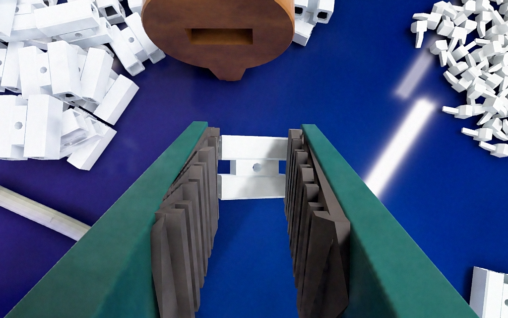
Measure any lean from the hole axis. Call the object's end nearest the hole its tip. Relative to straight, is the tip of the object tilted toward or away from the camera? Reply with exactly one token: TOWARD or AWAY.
TOWARD
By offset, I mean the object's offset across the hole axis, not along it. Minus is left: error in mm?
11 mm
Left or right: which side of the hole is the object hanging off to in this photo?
right
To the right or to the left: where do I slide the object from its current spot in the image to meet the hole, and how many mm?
To the left, 11 mm
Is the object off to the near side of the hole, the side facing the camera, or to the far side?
near
